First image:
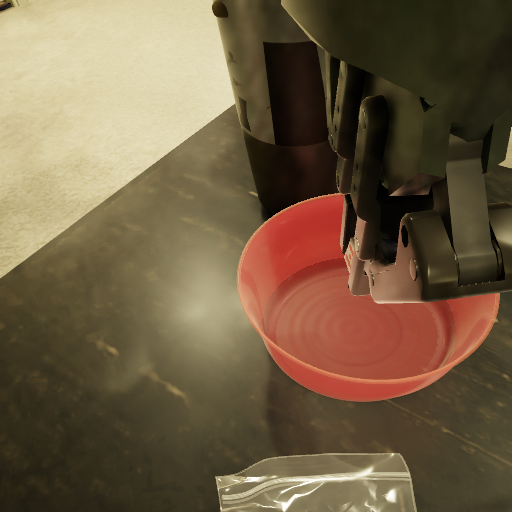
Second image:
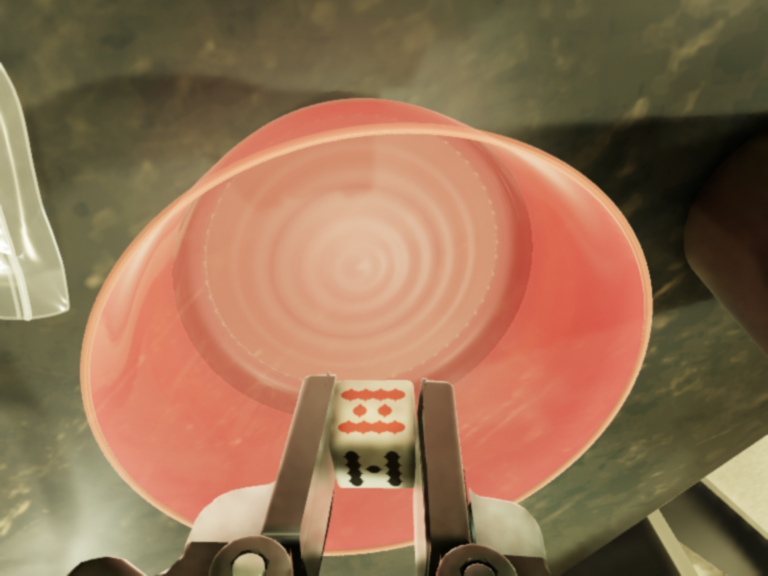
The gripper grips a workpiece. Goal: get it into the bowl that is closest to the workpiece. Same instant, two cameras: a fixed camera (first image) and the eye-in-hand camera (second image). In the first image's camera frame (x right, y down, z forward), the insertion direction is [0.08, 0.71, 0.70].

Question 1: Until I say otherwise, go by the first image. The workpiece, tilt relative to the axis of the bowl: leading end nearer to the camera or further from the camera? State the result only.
Further
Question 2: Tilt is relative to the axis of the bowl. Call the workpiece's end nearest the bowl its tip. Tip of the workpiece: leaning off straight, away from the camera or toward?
Away
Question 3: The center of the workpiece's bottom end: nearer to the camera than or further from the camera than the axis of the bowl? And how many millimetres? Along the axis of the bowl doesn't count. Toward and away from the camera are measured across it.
1.7 mm nearer
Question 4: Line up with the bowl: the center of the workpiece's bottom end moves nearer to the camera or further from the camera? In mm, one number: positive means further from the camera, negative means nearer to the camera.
1.7
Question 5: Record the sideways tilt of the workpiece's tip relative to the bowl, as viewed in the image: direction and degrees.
Left, 11°
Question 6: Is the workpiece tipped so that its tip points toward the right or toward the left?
Its tip points toward the left.
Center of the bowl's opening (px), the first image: (362, 270)
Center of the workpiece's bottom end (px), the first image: (364, 268)
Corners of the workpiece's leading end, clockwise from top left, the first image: (342, 256), (374, 252), (385, 281), (353, 285)
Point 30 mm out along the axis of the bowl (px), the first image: (367, 222)
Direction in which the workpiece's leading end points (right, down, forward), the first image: [-0.08, 0.56, 0.82]
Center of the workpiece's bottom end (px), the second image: (376, 401)
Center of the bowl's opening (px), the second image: (382, 391)
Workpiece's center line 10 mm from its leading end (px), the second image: (374, 443)
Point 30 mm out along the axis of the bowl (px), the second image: (410, 511)
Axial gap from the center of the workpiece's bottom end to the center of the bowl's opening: 3.0 mm
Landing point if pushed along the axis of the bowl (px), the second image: (374, 391)
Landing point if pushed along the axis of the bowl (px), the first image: (363, 273)
